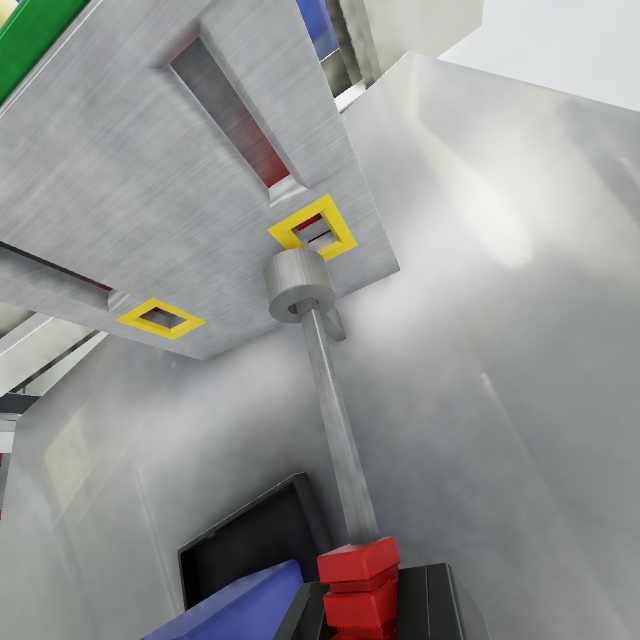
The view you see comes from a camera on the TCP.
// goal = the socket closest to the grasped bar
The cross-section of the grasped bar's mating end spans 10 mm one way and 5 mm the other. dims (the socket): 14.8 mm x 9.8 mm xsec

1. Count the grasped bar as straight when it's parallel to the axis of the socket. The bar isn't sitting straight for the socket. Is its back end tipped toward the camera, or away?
Toward

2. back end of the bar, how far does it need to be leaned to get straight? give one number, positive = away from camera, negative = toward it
+6°

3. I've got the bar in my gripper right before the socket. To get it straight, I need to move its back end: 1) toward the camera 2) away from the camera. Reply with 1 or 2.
2

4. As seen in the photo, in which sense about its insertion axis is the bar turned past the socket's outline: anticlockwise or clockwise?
anticlockwise

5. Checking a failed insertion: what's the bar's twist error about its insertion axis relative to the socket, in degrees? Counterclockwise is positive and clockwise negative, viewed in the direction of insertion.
22°

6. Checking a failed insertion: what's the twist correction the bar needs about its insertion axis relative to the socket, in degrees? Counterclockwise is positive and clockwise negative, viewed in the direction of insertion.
-22°

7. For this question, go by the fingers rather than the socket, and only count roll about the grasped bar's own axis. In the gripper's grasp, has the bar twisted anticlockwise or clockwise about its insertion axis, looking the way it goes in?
Anticlockwise

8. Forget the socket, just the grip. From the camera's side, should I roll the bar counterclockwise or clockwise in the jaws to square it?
clockwise

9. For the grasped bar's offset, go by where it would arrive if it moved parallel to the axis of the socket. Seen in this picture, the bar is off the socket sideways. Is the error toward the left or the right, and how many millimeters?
Toward the right, 2 mm

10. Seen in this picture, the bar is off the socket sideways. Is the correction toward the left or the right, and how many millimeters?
Toward the left, 2 mm

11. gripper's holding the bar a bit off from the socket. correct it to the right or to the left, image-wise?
to the left
